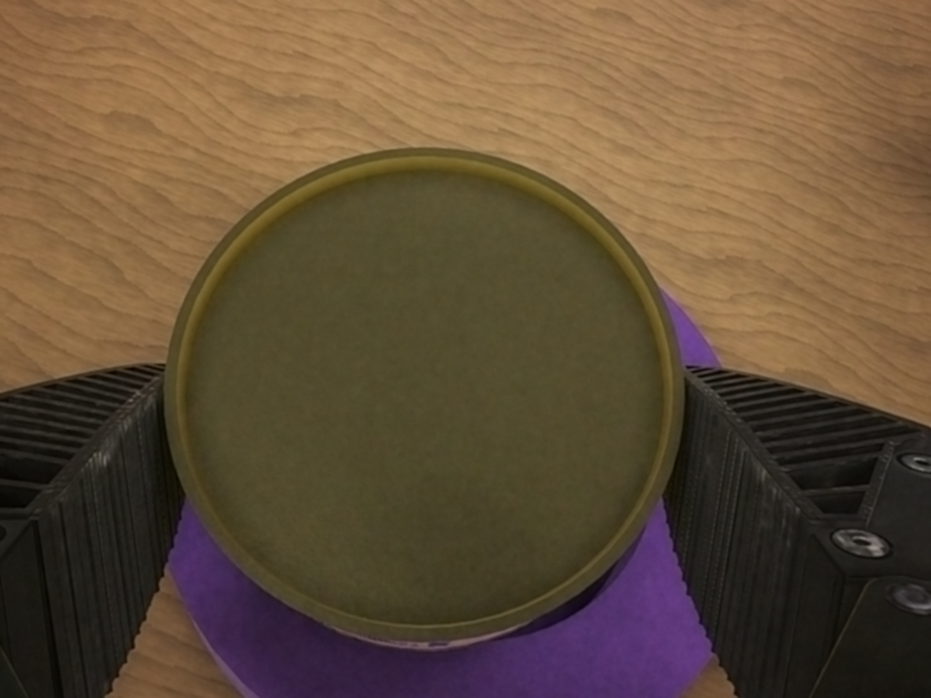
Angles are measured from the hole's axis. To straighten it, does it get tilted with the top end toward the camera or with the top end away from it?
Top away

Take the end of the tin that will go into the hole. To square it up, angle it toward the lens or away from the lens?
Toward the lens

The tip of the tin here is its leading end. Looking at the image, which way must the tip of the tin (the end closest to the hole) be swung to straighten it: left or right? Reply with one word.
left

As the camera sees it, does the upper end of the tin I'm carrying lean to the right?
No

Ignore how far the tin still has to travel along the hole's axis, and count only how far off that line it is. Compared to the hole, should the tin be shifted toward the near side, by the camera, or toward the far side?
Toward the far side, 7.9 mm.

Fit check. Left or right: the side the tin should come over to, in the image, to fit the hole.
Right

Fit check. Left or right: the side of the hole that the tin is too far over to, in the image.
Left

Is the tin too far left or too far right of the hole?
left
